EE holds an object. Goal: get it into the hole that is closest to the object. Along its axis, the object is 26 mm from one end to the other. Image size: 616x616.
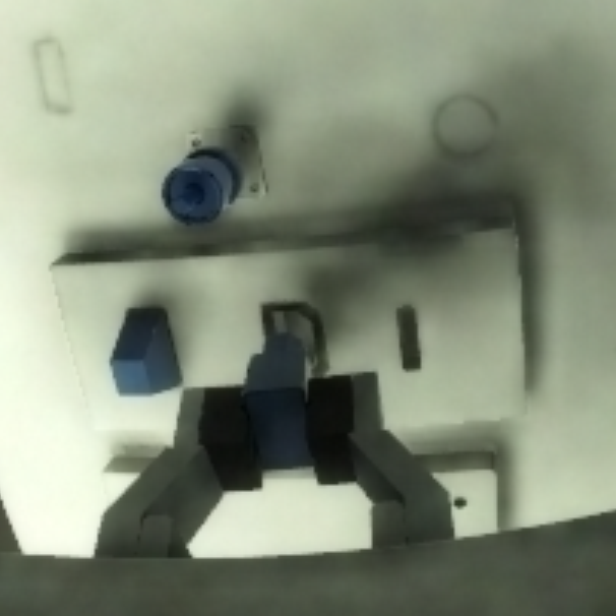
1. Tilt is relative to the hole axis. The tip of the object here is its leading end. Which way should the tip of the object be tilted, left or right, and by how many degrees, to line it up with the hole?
Right, 9 degrees
